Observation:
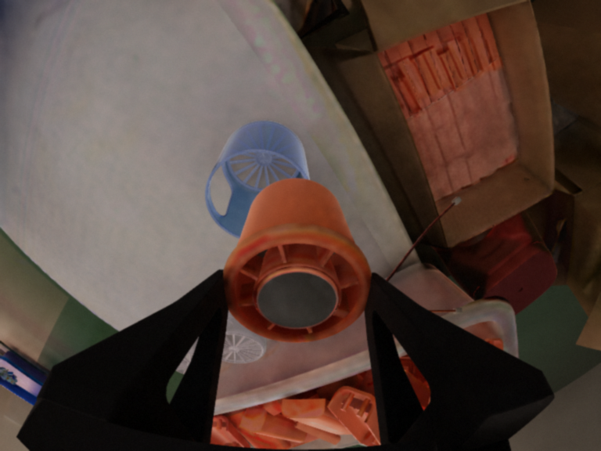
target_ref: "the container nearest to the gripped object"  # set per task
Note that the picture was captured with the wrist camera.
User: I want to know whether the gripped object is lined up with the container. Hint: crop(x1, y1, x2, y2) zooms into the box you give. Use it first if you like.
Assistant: crop(140, 90, 390, 340)
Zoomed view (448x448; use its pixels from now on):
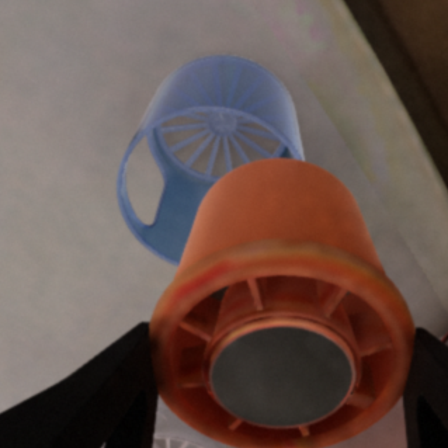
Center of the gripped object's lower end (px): (278, 236)
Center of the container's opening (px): (211, 197)
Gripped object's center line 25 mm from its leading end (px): (280, 285)
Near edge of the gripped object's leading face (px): (284, 157)
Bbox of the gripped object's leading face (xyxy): [194, 157, 363, 304]
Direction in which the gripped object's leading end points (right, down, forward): [-0.02, -0.51, 0.86]
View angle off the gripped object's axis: 30°
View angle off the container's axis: 32°
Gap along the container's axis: 4 mm
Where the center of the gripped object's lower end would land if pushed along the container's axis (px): (278, 227)
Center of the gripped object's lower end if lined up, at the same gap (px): (210, 205)
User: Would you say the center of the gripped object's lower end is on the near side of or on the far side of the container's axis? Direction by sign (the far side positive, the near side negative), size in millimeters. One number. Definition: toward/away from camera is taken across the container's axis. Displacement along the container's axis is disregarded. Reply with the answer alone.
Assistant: 10
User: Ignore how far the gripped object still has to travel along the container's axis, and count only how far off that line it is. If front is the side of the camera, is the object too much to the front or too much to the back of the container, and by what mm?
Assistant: Too much to the back, 10 mm.
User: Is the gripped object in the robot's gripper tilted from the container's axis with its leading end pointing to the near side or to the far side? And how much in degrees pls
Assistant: Far side, 6°
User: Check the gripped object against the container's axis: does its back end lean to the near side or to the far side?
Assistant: Near side
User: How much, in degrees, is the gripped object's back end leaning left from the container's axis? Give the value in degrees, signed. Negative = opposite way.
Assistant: 2
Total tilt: 6°
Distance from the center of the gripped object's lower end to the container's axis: 22 mm
